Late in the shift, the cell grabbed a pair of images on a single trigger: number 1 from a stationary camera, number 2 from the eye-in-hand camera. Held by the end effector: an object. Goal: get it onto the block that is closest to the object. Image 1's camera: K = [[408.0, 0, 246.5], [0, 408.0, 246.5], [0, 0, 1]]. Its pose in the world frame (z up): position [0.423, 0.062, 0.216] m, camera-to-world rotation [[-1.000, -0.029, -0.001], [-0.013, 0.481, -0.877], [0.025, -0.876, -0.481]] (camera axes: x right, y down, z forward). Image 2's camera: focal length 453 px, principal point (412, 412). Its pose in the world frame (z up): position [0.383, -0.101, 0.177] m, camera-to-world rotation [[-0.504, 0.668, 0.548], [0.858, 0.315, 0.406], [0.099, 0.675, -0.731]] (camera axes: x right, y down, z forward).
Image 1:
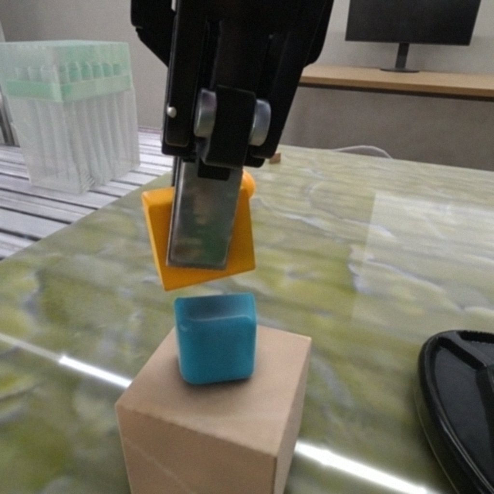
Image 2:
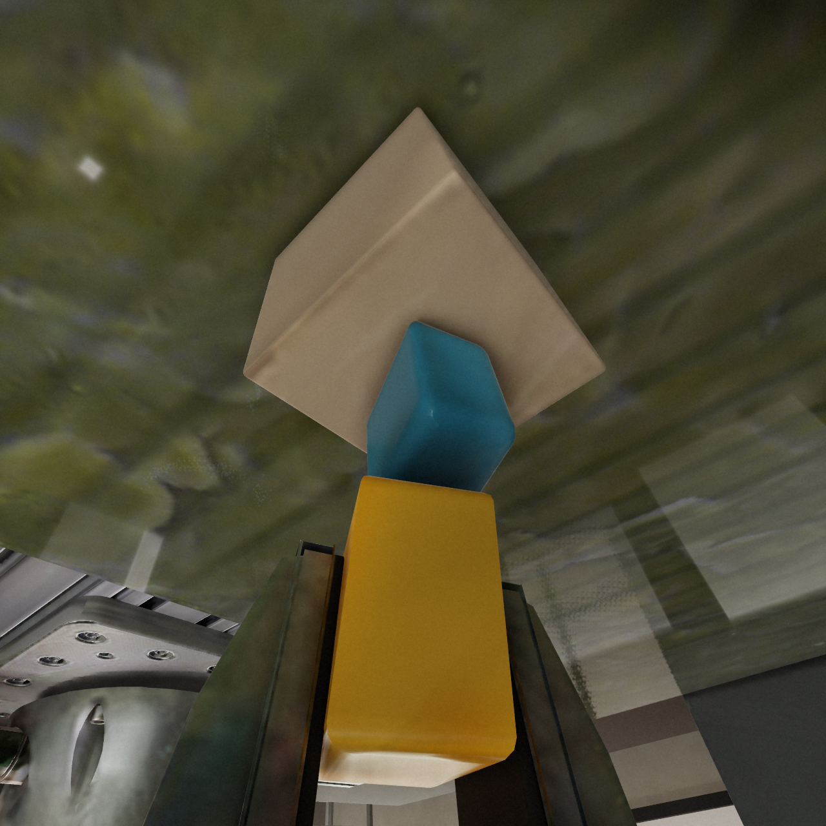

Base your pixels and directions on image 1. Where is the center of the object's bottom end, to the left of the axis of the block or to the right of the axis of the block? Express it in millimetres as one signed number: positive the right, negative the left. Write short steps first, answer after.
Leading end at (205, 271), block at (216, 307)
Gap along the axis ≈ 10.9 mm
Pushed straight on, it lands at (206, 295)
Its miss has a component of 10.1 px to the left
Scale that way ≈ 2.68 px/mm
Offset = 10.1 / 2.68 = 3.8 mm
Answer: -3.8
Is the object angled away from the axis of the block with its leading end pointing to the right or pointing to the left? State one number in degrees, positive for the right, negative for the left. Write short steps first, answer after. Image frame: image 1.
Leading end at (205, 271)
10 mm back along its center line: (201, 246)
If it were straight, that would be at (204, 247)
The difference has a component of 3.2 px to the left
At about 2.81 px/mm, that's 3.2 / 2.81 = 1.1 mm
Its rear end leans asin(1.1 / 10) = 6° that way, so its leading end points to the right
Answer: 6
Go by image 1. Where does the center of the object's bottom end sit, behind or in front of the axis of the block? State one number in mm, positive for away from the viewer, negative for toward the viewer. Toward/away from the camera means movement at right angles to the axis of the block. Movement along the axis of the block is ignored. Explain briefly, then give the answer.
Image 1: leading end at (205, 271), block at (216, 307)
Image 2: leading end at (405, 534), block at (445, 478)
Let g be the gap along the axis, d the offset away from image 1's camera, and s the offset to the right in image 1
s ≈ -3.8 mm
In image 1 it looks 13.3 mm out along the axis: 0.8 g + 0.6 d + 0.01 s = 13.3
In image 2 it looks 7.9 mm out along the axis: 0.79 g - 0.35 d - 0.51 s = 7.9
Solving: g = 10.9 mm, d = 7.6 mm
Answer: 7.6
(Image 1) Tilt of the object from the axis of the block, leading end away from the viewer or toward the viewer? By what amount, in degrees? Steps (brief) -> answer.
If it were straight, the object would be seen about 58° from end-on
It's seen about 64° from end-on
Its rear end leans 64 - 58 = 6° away from the viewer, so its leading end points toward the viewer
Answer: Toward, 6°
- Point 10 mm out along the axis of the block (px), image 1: (216, 284)
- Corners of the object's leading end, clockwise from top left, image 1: (157, 271), (239, 252), (256, 271), (164, 294)
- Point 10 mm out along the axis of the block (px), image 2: (454, 524)
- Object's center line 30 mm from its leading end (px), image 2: (392, 758)
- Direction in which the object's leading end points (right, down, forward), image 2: [0.04, -0.72, 0.69]
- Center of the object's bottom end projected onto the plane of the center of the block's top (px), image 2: (400, 483)
